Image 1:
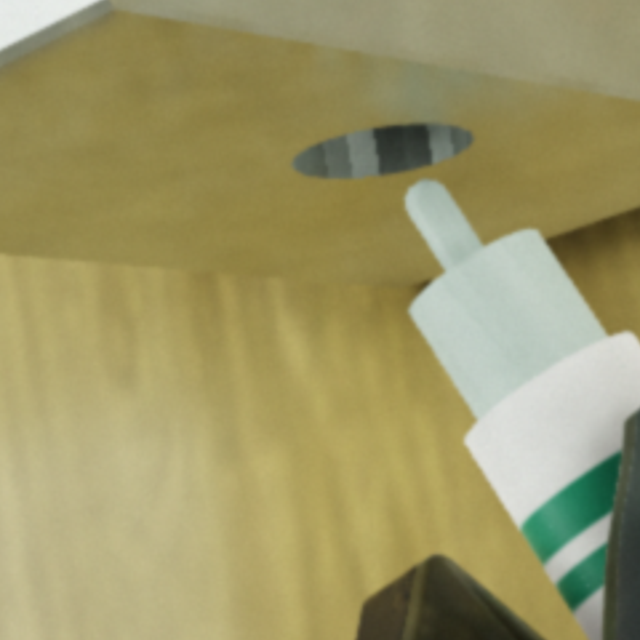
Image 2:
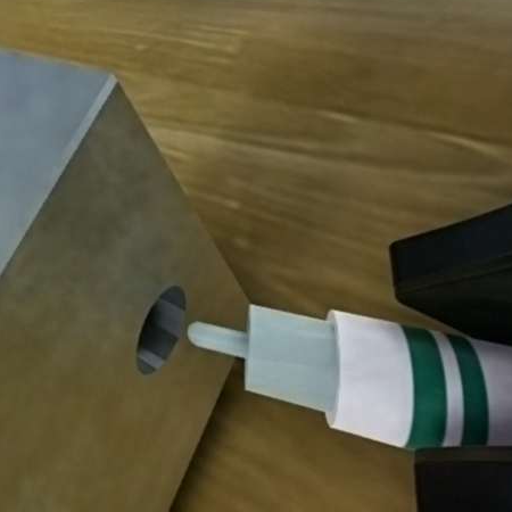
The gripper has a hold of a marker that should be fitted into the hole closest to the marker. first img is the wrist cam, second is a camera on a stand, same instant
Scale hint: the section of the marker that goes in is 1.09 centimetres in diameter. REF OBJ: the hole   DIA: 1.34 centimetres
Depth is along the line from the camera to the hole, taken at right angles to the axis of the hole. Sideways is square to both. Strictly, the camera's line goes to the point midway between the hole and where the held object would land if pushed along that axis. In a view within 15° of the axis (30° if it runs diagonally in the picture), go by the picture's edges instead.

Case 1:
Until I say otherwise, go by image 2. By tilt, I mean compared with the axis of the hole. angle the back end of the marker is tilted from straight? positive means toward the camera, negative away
-17°

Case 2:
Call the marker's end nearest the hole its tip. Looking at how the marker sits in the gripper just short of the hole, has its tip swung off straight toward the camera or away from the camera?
Its tip has swung 17° toward the camera.

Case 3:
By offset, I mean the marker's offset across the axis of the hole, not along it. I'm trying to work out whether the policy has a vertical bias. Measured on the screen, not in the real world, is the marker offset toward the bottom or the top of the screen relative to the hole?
Top

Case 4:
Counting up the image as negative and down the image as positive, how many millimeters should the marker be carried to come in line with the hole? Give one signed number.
+1.6 mm

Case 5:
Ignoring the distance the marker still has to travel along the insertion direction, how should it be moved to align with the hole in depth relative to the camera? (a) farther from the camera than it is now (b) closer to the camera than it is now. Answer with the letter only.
b

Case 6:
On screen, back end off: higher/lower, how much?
Higher, 16°

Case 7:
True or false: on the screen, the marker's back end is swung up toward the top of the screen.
True

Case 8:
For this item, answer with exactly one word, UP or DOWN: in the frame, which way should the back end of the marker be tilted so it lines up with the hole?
DOWN
